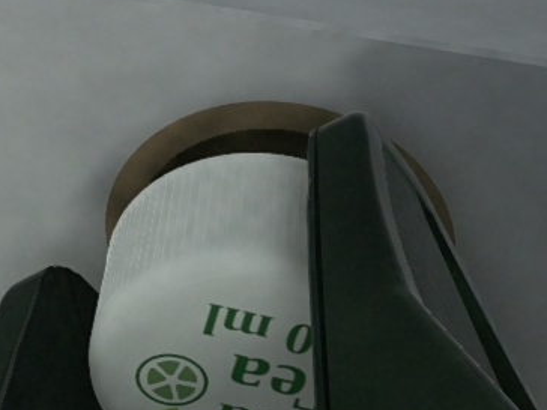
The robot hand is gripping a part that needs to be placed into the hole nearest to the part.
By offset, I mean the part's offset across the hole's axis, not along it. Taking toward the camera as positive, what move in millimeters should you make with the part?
-4.7 mm
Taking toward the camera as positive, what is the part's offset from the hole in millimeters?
4.7 mm
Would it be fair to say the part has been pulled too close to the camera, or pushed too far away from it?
pulled
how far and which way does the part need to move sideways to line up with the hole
1.3 mm right
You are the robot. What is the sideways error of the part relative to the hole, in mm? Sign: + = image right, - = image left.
-1.3 mm
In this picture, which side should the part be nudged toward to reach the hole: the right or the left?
It should be nudged toward the right.
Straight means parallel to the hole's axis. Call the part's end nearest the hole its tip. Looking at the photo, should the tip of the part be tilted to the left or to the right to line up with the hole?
To the right.
